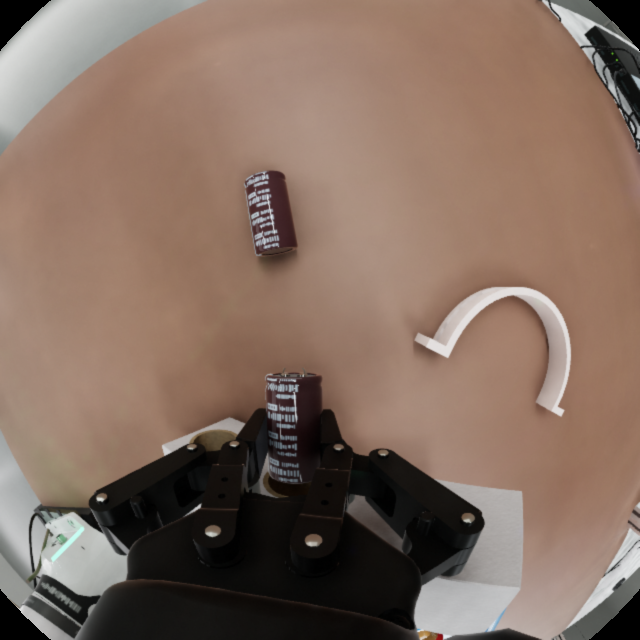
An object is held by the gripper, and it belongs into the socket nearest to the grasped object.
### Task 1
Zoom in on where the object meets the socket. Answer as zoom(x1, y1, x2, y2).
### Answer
zoom(200, 330, 420, 550)
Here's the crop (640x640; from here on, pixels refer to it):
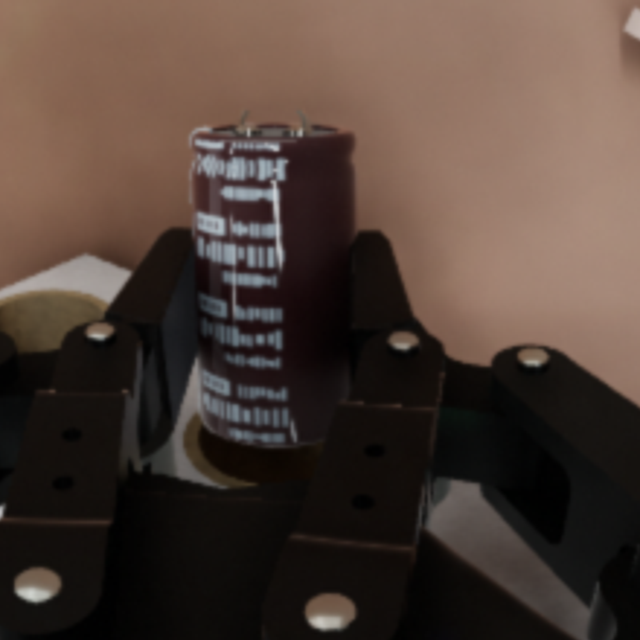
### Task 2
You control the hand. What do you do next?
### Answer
Swing the object's tail end 12° towards the camera, pivoting on its leading end. Then guide it straight in.
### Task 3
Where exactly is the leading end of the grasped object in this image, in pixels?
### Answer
(279, 416)
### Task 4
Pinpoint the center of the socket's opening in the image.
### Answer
(279, 434)
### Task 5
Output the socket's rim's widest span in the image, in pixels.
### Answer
163 px
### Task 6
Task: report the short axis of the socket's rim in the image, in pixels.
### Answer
94 px
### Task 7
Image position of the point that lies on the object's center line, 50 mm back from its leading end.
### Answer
(274, 183)
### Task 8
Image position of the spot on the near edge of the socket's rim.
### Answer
(282, 485)
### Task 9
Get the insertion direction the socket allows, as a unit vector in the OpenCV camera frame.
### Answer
[0.01, 0.99, 0.11]
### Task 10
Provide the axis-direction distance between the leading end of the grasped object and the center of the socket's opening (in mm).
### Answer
5.2 mm
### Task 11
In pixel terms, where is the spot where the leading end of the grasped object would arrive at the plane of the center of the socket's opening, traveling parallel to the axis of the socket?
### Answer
(280, 435)
